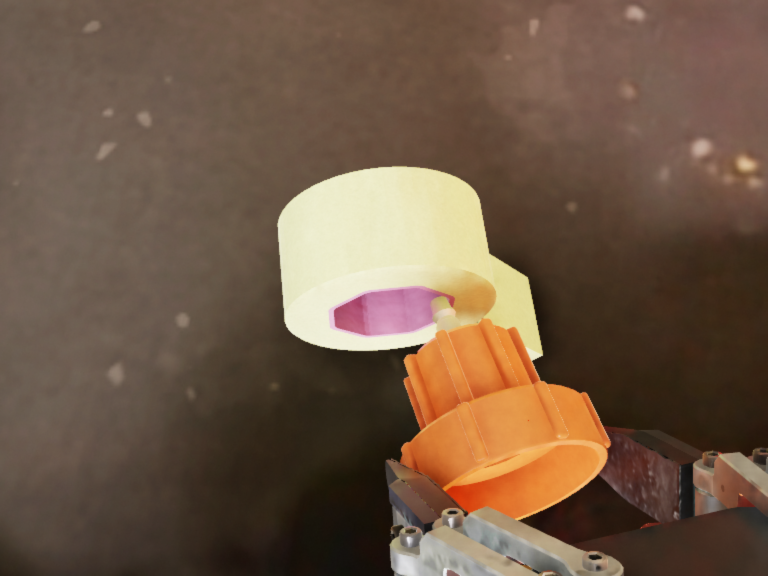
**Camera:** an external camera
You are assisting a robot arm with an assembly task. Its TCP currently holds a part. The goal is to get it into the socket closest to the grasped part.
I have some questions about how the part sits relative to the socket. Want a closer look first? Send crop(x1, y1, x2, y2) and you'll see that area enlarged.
crop(290, 160, 690, 560)
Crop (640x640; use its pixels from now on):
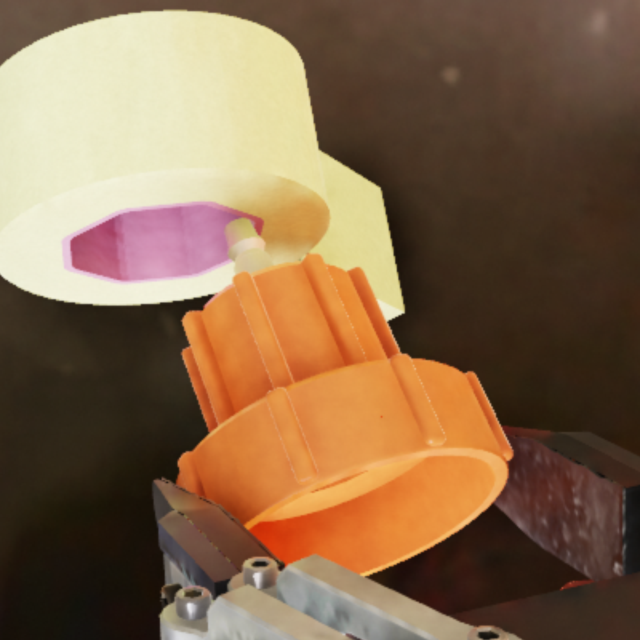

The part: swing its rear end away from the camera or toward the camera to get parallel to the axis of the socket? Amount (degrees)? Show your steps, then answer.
If it were straight, the part would be seen about 68° from end-on
It's seen about 59° from end-on
Its rear end leans 68 - 59 = 9° toward the camera, so its leading end points away from the camera
So: Away, 9 degrees

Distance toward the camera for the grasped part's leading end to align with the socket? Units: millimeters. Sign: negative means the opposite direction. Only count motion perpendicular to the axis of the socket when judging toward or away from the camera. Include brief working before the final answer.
Leading end at (237, 226), socket at (162, 245)
Gap along the axis ≈ 3.0 mm
Pushed straight in, it lands at (235, 213)
Its miss has a component of 21.2 px toward the camera
Scale that way ≈ 1.75 px/mm
Offset = 21.2 / 1.75 = 12.1 mm
So: -12.1
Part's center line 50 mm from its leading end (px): (319, 430)
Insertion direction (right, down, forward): [-0.11, -0.91, 0.40]
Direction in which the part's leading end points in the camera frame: [-0.29, -0.79, 0.54]
